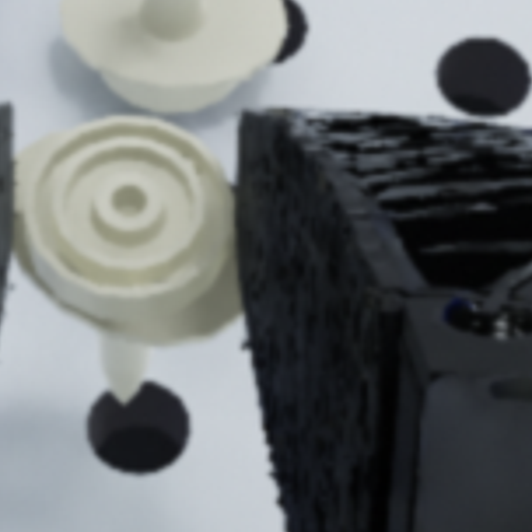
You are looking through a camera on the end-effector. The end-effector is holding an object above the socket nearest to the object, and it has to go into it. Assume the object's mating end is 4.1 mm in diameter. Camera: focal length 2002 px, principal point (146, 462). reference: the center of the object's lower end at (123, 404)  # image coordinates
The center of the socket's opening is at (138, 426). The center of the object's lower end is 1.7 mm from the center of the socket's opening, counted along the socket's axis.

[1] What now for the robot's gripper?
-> It's lined up and straight, so guide it straight in.
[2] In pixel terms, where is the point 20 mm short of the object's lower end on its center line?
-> (126, 309)
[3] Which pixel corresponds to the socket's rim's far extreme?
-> (137, 379)
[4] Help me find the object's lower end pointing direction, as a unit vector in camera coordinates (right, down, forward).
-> [-0.02, 0.40, 0.92]
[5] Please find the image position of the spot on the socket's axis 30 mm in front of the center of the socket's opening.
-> (137, 281)
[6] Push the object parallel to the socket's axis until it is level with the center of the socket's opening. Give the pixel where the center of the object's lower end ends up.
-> (123, 412)
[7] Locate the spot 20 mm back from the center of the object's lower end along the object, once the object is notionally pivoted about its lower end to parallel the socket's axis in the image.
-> (121, 310)
